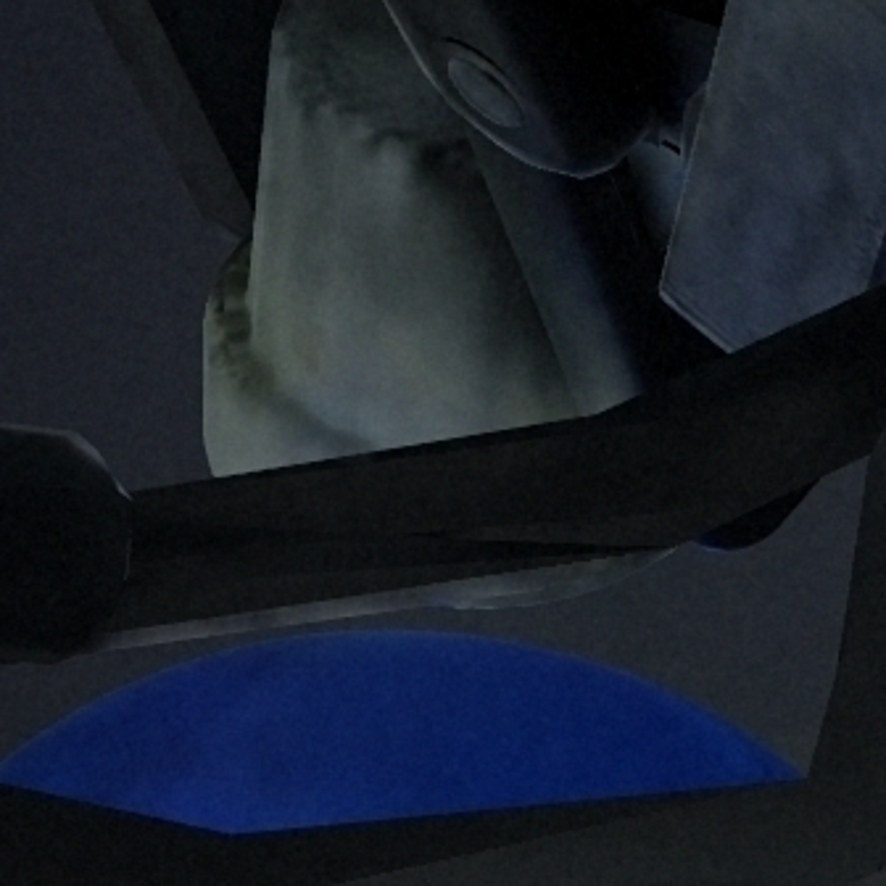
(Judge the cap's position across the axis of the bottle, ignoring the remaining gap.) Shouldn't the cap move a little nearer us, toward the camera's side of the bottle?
Yes
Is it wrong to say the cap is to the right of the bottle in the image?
No
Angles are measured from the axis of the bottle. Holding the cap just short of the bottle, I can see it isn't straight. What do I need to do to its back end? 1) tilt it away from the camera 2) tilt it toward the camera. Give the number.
1
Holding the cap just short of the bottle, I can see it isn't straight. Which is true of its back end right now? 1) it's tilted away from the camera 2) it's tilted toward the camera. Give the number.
2
